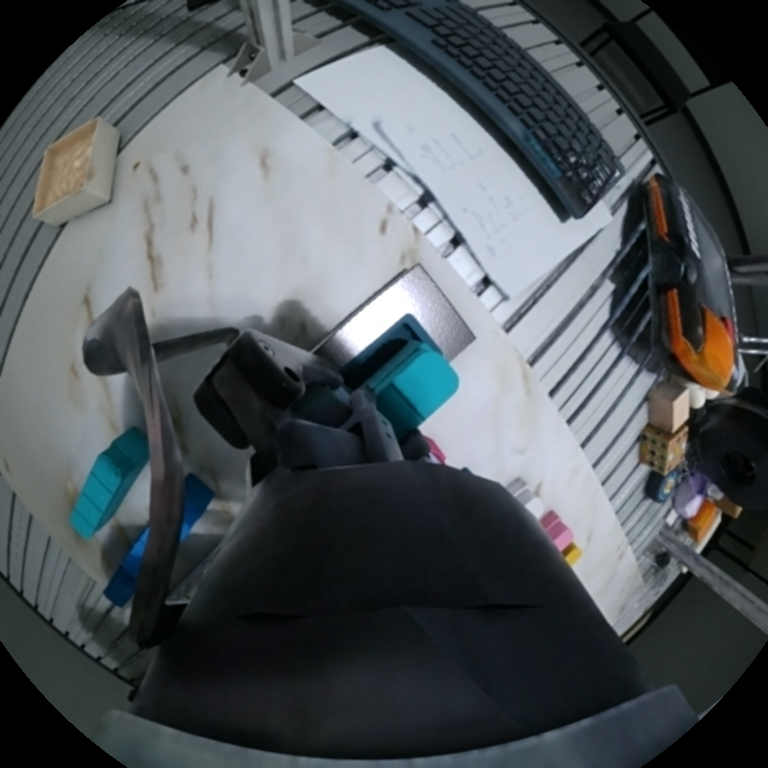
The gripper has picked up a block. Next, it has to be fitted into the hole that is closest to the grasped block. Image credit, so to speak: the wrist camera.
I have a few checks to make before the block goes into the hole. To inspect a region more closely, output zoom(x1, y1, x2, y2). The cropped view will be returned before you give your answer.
zoom(300, 290, 490, 480)
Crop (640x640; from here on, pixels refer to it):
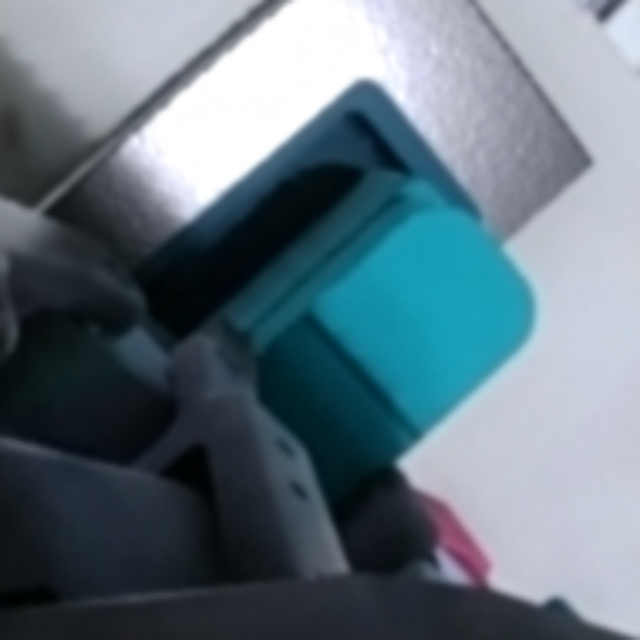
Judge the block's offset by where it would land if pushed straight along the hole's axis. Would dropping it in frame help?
No
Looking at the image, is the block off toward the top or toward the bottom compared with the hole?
It's off toward the bottom of the image.
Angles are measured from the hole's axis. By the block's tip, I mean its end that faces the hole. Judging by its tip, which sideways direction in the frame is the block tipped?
Right
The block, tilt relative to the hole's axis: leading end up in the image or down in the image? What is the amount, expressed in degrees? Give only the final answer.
3 deg down
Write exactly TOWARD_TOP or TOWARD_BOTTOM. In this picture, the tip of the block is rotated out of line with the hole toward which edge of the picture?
TOWARD_BOTTOM
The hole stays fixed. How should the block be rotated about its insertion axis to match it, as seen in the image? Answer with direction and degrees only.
clockwise 2 degrees
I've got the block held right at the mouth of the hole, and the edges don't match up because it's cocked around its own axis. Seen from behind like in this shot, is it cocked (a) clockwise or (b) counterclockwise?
b
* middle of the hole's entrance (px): (287, 271)
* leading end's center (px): (318, 321)
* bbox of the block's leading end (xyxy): [154, 161, 479, 475]
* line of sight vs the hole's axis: 13 deg
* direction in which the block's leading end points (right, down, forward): [-0.10, -0.16, 0.98]
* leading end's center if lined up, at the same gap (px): (290, 274)
